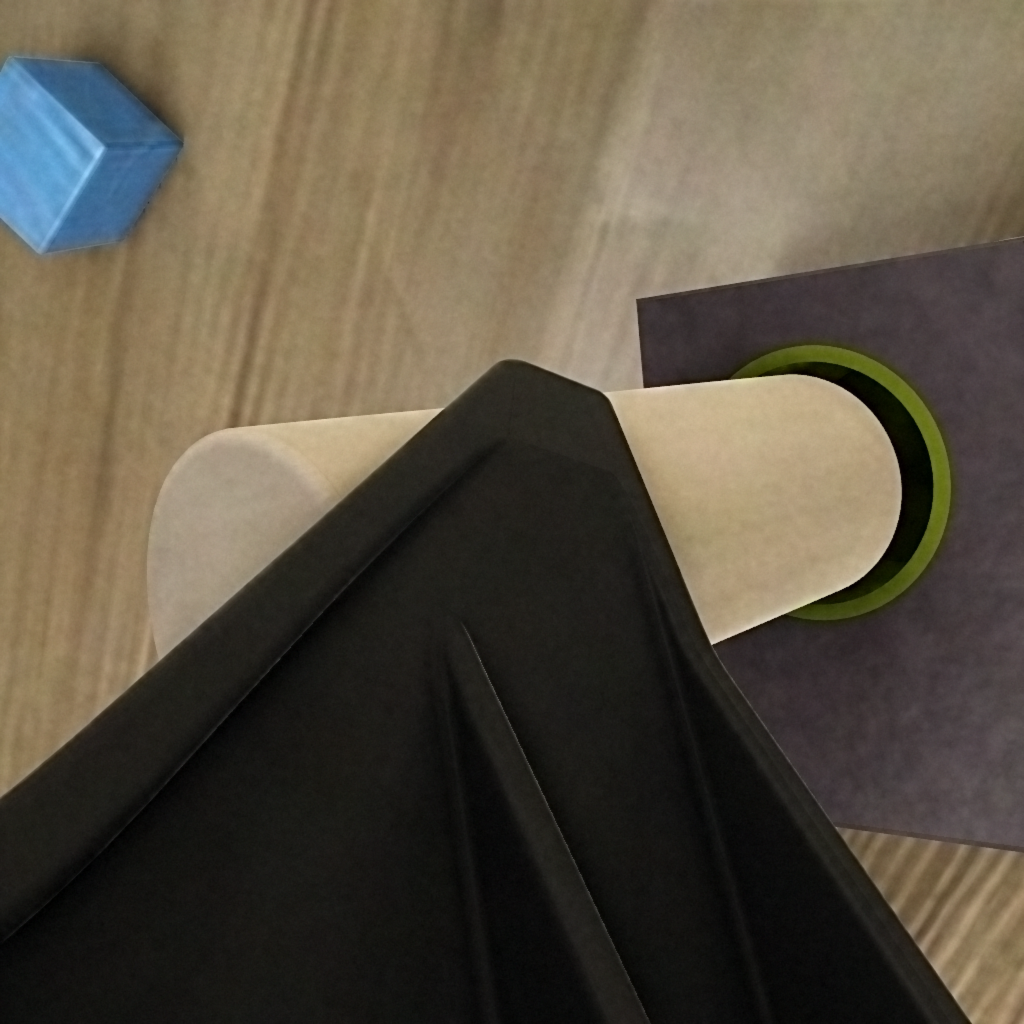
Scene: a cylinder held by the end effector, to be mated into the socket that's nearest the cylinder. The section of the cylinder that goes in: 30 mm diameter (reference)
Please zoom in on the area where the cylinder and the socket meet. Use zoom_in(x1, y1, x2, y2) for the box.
zoom_in(624, 280, 1024, 680)
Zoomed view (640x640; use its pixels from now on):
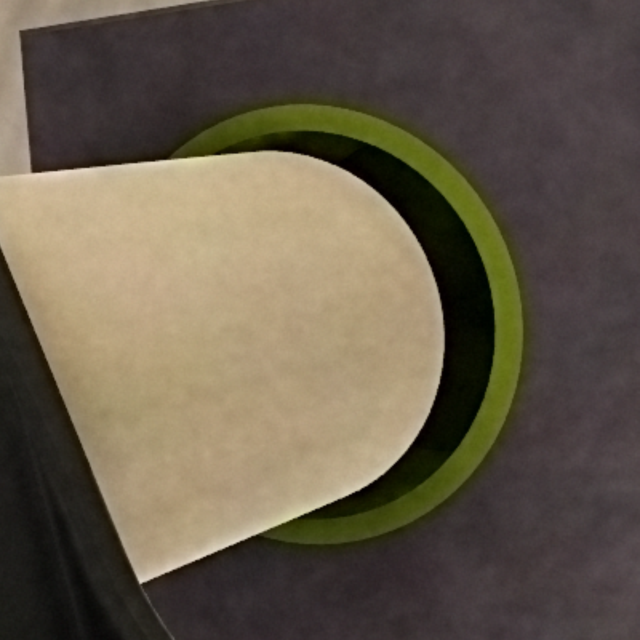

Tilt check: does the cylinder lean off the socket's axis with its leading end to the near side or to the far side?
Near side

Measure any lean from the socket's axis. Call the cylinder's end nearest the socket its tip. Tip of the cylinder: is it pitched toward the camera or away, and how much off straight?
Toward, 6°

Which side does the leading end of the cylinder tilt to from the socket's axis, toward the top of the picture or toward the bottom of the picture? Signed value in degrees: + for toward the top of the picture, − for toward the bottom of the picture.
0

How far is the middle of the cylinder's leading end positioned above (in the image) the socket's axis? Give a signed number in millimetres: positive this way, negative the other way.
0.3
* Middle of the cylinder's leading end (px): (276, 329)
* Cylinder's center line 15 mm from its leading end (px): (185, 353)
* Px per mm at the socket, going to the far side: 11.2
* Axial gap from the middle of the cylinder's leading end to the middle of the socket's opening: 4.1 mm
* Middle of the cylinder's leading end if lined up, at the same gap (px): (279, 331)
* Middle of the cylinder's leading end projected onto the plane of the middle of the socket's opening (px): (294, 324)
